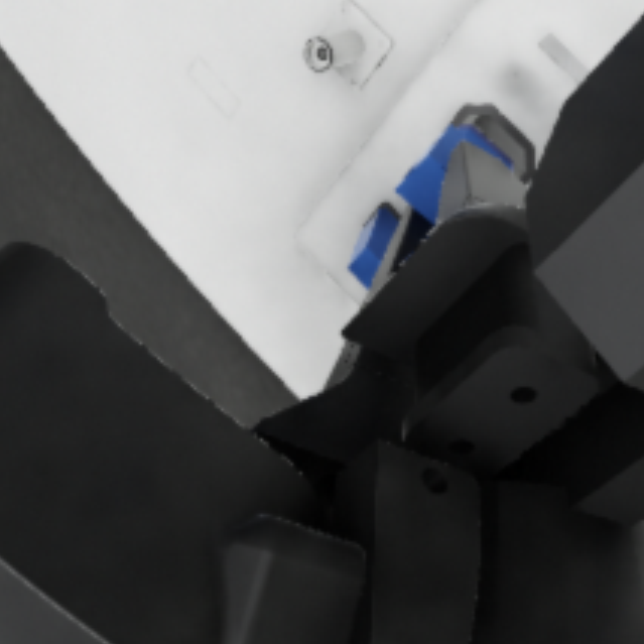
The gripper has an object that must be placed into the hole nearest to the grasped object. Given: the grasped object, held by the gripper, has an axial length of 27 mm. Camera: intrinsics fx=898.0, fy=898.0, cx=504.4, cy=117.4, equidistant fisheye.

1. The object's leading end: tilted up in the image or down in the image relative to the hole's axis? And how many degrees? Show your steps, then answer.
Leading end at (481, 154)
10 mm back along its center line: (470, 172)
If it were straight, that would be at (463, 165)
The difference has a component of 6.1 px down in the image
At about 4.38 px/mm, that's 6.1 / 4.38 = 1.4 mm
Its rear end leans asin(1.4 / 10) = 8° that way, so its leading end points up in the image
=> up, 8 degrees
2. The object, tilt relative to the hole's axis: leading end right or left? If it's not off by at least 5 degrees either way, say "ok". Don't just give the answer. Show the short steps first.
Leading end at (481, 154)
10 mm back along its center line: (470, 172)
If it were straight, that would be at (463, 165)
The difference has a component of 6.4 px right
At about 4.21 px/mm, that's 6.4 / 4.21 = 1.5 mm
Its rear end leans asin(1.5 / 10) = 9° that way, so its leading end points left
=> left
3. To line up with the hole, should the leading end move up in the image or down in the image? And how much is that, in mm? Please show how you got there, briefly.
Leading end at (481, 154), hole at (493, 146)
Gap along the axis ≈ 3.5 mm
Pushed straight in, it lands at (487, 150)
Its miss has a component of 4.1 px down in the image
Scale that way ≈ 4.17 px/mm
Offset = 4.1 / 4.17 = 1.0 mm
=> up, 1.0 mm
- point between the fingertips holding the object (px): (456, 184)
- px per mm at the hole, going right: 4.0
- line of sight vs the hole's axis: 27 degrees
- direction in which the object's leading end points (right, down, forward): [0.22, -0.36, 0.90]
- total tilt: 12 degrees
